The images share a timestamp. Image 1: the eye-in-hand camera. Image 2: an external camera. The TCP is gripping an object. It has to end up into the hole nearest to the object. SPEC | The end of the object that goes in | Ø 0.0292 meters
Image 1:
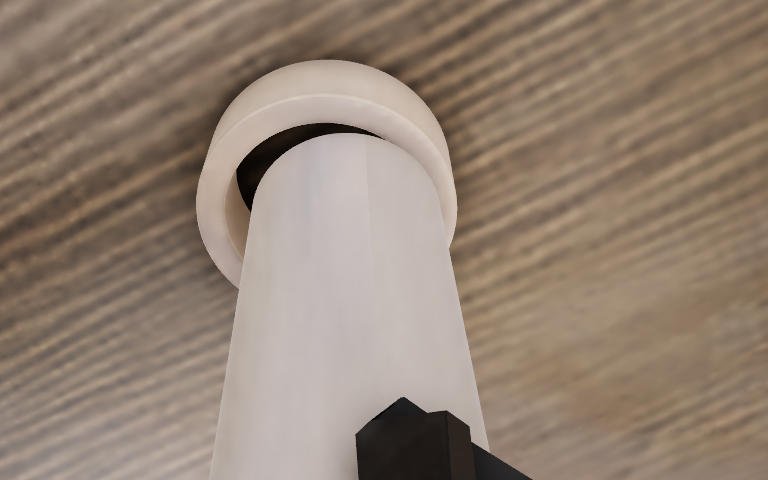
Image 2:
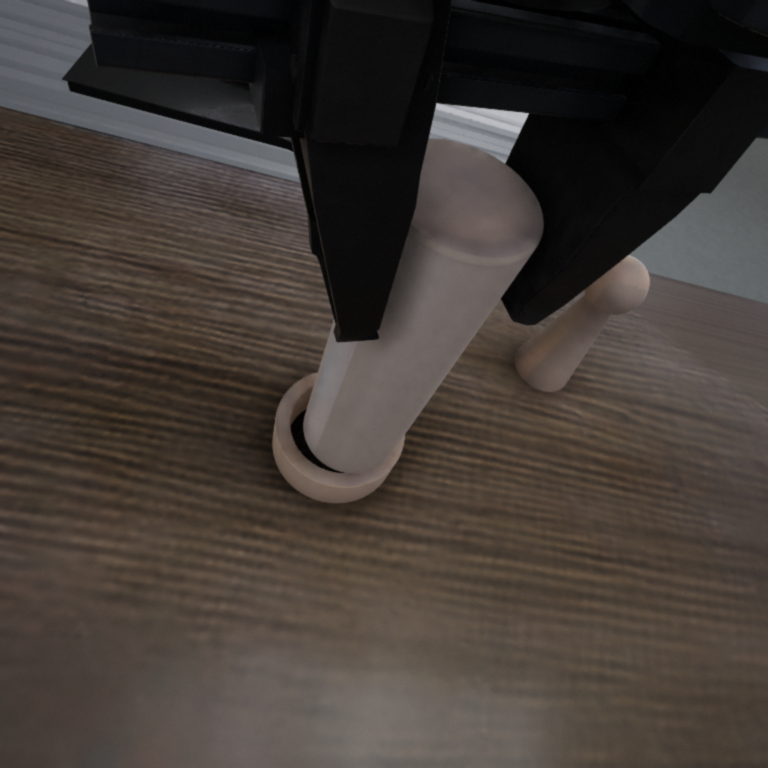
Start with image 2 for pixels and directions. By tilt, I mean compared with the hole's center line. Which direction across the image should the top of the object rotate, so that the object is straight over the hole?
Left

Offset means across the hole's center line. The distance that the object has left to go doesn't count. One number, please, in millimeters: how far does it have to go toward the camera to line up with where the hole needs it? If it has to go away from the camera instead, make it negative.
-0.8 mm

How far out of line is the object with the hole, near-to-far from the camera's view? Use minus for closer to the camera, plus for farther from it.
-0.8 mm

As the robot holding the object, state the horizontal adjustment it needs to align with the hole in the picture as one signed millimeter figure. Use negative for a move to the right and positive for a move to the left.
+2.9 mm
